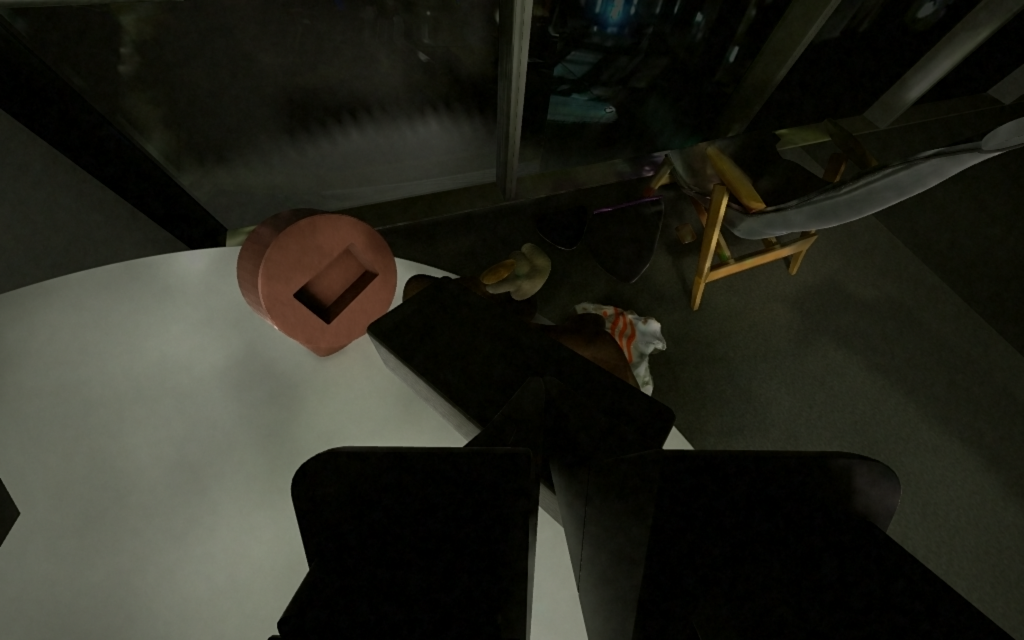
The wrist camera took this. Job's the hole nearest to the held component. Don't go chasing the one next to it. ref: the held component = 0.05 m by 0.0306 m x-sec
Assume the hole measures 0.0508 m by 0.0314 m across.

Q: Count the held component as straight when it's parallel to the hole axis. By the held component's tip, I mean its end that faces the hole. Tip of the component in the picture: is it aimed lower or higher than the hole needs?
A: higher

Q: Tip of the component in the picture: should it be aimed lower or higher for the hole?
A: lower

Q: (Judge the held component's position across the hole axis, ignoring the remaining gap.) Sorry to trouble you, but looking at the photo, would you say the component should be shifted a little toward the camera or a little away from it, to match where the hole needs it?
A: away

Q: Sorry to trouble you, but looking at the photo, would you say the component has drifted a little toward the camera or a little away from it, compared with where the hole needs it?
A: toward

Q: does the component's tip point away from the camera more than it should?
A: no

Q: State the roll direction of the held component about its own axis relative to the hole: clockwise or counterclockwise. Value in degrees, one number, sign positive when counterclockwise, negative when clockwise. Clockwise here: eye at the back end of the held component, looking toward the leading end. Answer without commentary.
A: -12

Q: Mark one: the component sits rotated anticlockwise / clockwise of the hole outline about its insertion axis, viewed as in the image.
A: clockwise

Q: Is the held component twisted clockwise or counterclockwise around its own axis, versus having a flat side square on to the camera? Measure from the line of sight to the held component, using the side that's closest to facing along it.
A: clockwise
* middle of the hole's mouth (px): (340, 283)
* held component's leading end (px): (414, 318)
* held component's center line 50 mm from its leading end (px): (483, 369)
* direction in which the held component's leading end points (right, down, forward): [-0.77, -0.47, 0.44]
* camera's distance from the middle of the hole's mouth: 24.1 cm
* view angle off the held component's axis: 49°
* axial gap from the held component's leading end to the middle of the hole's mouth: 83.8 mm
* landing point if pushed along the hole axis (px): (331, 282)
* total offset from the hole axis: 6.1 mm
